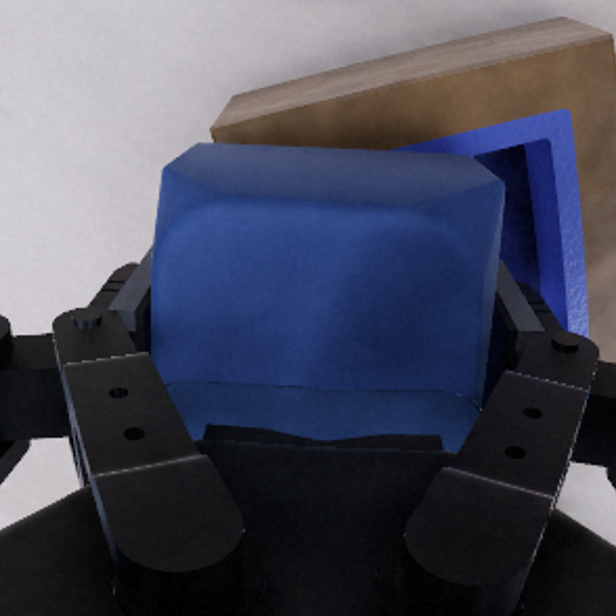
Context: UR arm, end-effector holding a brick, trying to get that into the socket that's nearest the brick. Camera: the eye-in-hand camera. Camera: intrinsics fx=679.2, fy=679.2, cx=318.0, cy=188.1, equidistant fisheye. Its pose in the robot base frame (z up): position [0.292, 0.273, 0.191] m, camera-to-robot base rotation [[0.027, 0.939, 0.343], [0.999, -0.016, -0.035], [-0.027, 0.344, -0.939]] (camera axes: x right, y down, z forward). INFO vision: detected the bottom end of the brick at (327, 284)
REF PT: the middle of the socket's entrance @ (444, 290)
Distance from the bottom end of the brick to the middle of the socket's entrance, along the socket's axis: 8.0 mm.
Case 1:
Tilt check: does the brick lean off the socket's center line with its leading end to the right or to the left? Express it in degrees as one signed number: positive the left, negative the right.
2

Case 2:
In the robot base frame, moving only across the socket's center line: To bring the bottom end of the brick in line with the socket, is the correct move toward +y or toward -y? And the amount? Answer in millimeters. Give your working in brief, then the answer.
Move to the right ≈ 28.7 mm, along [-0.13, 0.99, 0.00]
Move away from the viewer ≈ 10.7 mm, along [0.99, 0.13, 0.00]
y: 28.7 × 0.99 + 10.7 × 0.13 = 29.8 mm
Answer: +y, 29.8 mm

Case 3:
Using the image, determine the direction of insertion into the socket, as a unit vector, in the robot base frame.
[0.00, 0.00, -1.00]

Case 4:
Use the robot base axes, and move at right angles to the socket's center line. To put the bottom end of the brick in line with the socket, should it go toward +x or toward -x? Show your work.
Move to the right ≈ 28.7 mm, along [-0.13, 0.99, 0.00]
Move away from the viewer ≈ 10.7 mm, along [0.99, 0.13, 0.00]
x: 28.7 × -0.13 + 10.7 × 0.99 = 6.9 mm
Answer: +x

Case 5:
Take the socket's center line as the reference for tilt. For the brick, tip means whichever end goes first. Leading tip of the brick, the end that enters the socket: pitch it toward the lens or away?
Toward the lens

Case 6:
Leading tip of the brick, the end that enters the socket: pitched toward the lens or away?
Away

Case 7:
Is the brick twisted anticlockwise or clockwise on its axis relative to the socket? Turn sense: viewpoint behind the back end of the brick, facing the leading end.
clockwise

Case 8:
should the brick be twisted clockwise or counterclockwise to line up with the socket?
counterclockwise

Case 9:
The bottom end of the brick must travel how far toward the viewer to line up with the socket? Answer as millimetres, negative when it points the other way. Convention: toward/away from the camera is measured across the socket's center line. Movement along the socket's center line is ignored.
-10.7

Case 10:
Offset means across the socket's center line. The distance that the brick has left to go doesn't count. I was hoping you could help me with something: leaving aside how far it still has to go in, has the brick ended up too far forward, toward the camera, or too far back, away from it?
forward

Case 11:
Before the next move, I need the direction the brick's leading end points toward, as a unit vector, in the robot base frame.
[0.15, -0.01, -0.99]
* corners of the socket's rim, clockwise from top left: (283, 200), (549, 137), (575, 362), (349, 414)
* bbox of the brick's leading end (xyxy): [193, 141, 471, 406]
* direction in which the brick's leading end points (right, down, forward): [0.02, -0.20, 0.98]
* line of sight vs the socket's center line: 30°
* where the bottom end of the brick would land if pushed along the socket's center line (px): (327, 269)
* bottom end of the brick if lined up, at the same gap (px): (448, 305)
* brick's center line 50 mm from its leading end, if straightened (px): (322, 416)
